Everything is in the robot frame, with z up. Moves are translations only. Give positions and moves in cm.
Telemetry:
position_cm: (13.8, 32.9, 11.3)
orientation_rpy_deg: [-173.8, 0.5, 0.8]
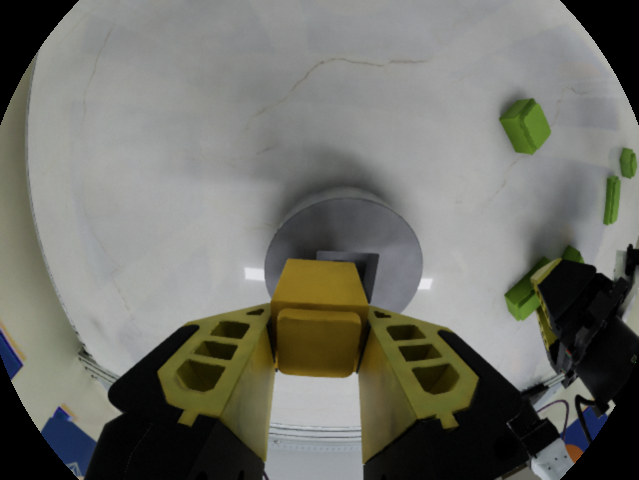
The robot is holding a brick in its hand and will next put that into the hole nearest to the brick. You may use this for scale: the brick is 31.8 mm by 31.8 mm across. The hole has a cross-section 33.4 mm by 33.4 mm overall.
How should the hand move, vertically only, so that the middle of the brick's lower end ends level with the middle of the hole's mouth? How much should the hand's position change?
(0.0, 0.0, -1.5)
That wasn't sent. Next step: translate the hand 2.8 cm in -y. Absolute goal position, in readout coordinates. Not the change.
(13.8, 30.1, 11.3)
